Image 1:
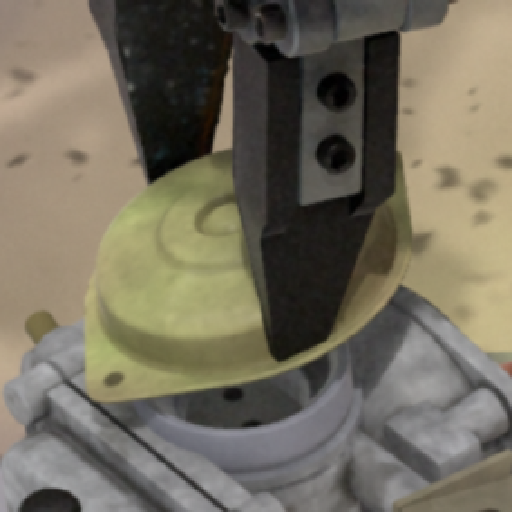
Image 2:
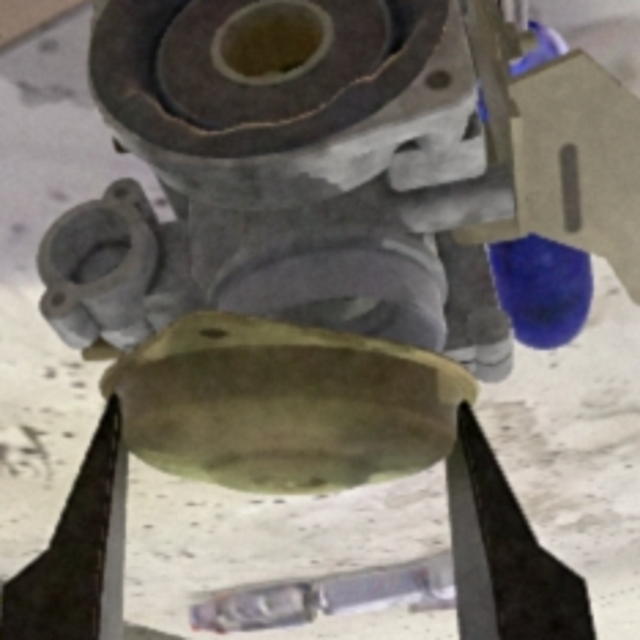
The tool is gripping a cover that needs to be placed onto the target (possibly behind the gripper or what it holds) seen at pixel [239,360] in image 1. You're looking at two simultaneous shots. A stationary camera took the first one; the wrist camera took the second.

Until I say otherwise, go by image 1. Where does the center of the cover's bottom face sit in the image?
[247, 273]
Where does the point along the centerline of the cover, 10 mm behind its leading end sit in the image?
[230, 224]
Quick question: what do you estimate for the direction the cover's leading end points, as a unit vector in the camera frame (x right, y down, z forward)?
[0.29, 0.74, 0.61]
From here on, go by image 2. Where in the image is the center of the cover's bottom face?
[289, 396]
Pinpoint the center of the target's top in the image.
[334, 354]
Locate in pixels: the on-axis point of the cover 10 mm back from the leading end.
[288, 467]
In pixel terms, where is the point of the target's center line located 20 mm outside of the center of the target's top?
[350, 478]
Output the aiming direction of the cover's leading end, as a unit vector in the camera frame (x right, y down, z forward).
[-0.02, -0.90, 0.44]
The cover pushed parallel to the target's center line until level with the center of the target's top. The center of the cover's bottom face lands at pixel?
[283, 337]
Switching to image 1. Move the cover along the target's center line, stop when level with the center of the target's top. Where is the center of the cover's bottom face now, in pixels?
[252, 320]
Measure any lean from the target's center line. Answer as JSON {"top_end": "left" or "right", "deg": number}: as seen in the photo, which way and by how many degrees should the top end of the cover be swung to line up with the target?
{"top_end": "right", "deg": 11}
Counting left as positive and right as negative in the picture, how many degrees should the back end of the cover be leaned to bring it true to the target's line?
-11°
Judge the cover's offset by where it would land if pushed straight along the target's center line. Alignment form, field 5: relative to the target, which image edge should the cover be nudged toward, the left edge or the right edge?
Left edge
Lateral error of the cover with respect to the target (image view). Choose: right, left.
Right
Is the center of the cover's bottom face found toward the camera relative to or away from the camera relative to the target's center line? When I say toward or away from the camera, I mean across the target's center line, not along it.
away
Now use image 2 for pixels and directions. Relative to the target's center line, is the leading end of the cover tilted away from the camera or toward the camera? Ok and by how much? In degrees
toward, 10 deg
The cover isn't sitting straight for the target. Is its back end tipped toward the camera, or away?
Away
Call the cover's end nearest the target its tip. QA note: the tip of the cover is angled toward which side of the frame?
Right
